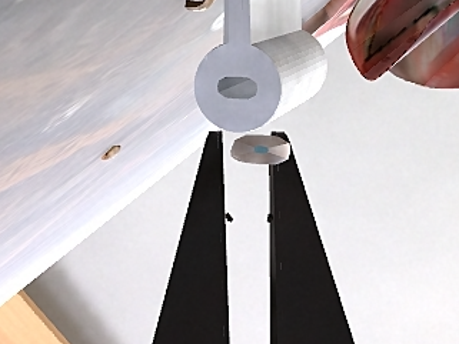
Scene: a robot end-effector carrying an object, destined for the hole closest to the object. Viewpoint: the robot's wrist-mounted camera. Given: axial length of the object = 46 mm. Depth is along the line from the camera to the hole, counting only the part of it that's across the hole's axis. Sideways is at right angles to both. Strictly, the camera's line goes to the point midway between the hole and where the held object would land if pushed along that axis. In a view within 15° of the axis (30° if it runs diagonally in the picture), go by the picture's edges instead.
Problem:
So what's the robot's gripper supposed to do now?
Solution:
Tilt the object's rear end 18.6° away from the viewer, pivoting on its leading end. Shift the object 8 mm toward the top of the picture and 4 mm away from the viewer. Then push it straight in.
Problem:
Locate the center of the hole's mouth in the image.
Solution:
(237, 87)
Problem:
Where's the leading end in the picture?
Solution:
(250, 152)
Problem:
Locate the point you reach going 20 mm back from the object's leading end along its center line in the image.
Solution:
(253, 151)
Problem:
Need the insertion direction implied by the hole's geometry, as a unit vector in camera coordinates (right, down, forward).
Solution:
[0.23, -0.13, 0.97]
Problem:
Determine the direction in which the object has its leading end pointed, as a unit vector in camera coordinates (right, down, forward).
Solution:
[-0.04, 0.05, 1.00]
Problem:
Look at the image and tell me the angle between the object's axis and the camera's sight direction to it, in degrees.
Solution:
1.0°
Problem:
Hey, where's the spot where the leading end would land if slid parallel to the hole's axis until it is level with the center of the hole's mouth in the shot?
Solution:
(292, 124)
